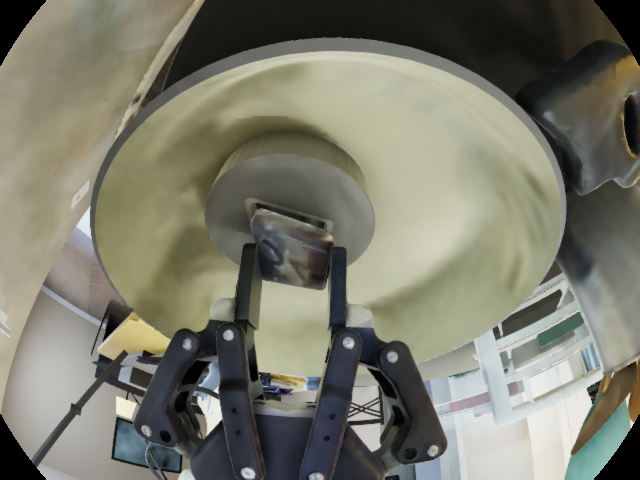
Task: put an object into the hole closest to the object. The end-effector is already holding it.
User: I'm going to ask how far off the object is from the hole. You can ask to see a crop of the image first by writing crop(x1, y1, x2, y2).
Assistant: crop(220, 160, 350, 290)
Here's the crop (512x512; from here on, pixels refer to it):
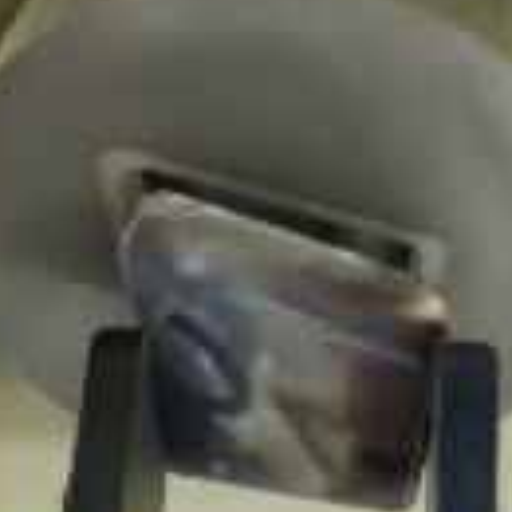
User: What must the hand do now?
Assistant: Tilt the object's rear end 18° away from the camera, pivoting on its leading end. Move the object 2.9 mm left. Then guide it straight in.
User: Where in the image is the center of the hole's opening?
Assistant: (267, 286)
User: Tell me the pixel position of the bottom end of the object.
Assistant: (283, 328)
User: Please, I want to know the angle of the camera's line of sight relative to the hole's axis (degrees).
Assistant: 46
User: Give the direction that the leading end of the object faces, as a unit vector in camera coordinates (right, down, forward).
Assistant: [-0.04, -0.49, 0.87]
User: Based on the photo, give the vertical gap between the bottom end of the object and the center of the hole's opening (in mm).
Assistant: 8.0
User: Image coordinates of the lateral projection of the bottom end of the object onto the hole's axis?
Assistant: (262, 328)
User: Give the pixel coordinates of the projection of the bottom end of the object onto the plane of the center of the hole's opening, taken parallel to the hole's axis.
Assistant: (287, 286)
